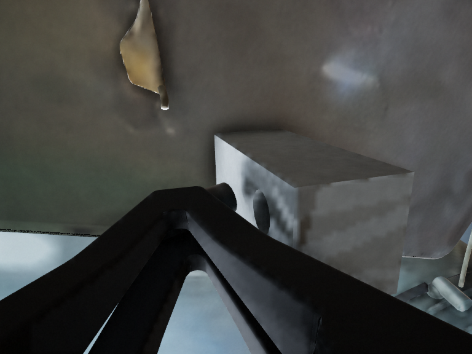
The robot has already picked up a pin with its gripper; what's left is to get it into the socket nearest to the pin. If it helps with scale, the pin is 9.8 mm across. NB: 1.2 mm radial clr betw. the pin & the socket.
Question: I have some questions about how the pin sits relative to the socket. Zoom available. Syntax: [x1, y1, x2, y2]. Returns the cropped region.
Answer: [190, 150, 320, 280]
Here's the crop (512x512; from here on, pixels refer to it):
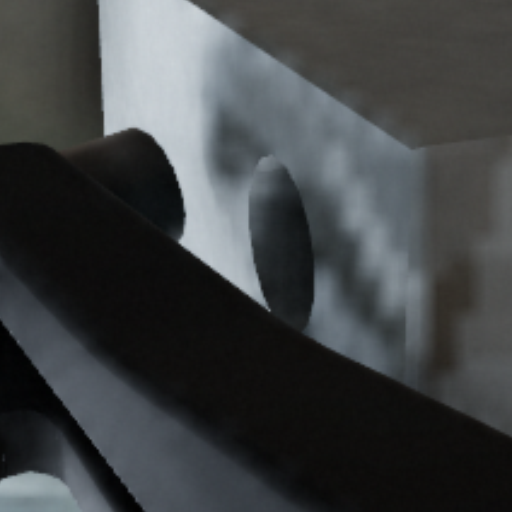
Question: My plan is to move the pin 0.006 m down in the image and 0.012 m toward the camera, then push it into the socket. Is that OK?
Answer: Not yet. Tilt the pin's rear end 11° up in the image and 9° away from the camera, pivoting on its leading end. Then make that move, and push it straight in.
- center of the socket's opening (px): (279, 245)
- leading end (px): (156, 185)
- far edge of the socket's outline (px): (250, 246)
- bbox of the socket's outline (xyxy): [248, 156, 314, 336]
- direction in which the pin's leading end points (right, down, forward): [0.86, -0.28, 0.43]
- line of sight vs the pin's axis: 67°
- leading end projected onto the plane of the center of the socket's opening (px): (216, 177)
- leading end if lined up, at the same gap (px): (211, 255)
